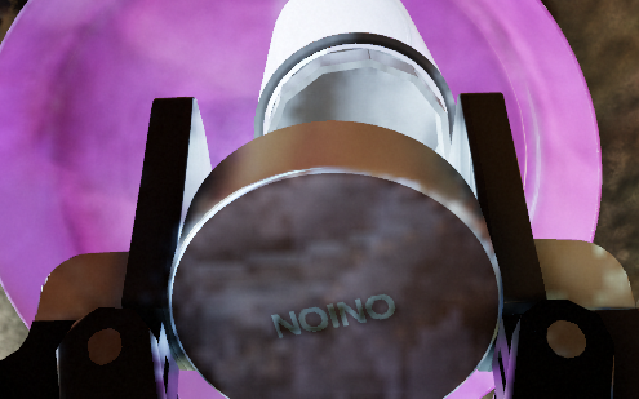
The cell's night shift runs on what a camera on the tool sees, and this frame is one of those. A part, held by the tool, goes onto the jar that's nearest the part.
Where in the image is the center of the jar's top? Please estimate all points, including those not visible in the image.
x=357, y=151
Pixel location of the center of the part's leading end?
x=333, y=255
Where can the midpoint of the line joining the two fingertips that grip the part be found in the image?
x=332, y=124
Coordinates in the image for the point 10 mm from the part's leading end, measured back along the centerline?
x=334, y=300
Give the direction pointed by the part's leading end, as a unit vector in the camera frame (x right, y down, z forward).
[0.03, -0.47, 0.88]
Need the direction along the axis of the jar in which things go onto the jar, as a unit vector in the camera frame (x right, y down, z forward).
[0.01, -0.34, 0.94]
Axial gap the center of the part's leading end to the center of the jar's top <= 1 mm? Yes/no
no
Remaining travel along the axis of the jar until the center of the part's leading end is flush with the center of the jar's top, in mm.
48 mm
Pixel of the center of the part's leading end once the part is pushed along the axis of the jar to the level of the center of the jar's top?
x=328, y=139
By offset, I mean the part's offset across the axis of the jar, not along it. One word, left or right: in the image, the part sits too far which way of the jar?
left
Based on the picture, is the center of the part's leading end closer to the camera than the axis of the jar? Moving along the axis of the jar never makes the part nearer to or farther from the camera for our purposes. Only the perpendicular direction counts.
yes
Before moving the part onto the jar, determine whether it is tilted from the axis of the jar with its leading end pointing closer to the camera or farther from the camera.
closer
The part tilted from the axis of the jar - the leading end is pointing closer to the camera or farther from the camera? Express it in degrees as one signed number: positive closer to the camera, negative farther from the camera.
8
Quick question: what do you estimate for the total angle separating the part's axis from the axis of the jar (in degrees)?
8
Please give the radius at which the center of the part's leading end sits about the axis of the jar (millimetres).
6
